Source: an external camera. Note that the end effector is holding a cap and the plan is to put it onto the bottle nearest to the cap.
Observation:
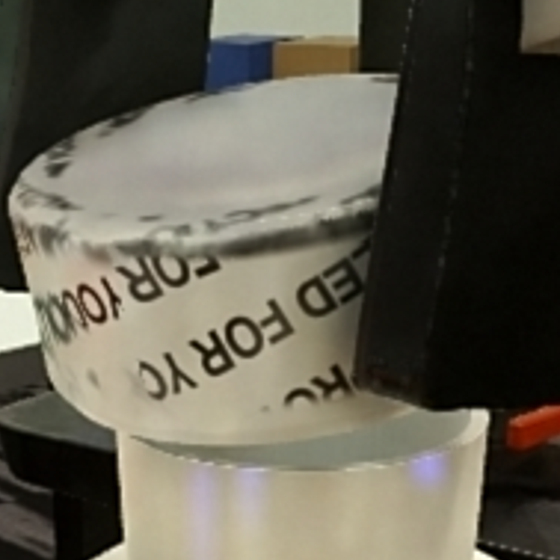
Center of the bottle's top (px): (298, 410)
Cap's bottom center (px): (280, 346)
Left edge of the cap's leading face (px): (55, 372)
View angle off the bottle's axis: 73°
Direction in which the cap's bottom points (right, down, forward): [0.20, 0.89, 0.42]
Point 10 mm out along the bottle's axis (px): (299, 295)
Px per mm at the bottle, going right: 12.0
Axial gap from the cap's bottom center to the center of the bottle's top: 6.1 mm
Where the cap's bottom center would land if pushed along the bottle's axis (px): (279, 416)
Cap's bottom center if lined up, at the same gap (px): (298, 341)
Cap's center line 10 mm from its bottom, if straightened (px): (280, 226)

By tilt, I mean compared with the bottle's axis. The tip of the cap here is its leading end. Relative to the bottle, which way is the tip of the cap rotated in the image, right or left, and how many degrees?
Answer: Right, 7 degrees

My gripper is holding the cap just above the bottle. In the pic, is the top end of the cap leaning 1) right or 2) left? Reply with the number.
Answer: 2

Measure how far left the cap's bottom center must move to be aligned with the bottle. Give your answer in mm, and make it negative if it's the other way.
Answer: -1.5

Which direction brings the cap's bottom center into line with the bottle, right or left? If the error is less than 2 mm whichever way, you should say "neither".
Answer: neither

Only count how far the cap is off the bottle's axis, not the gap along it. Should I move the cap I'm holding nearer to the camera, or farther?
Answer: I should move it farther.

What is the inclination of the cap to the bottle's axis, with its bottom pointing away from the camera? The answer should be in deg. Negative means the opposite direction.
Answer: 9

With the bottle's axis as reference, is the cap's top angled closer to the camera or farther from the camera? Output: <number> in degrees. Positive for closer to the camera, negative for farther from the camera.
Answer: 9
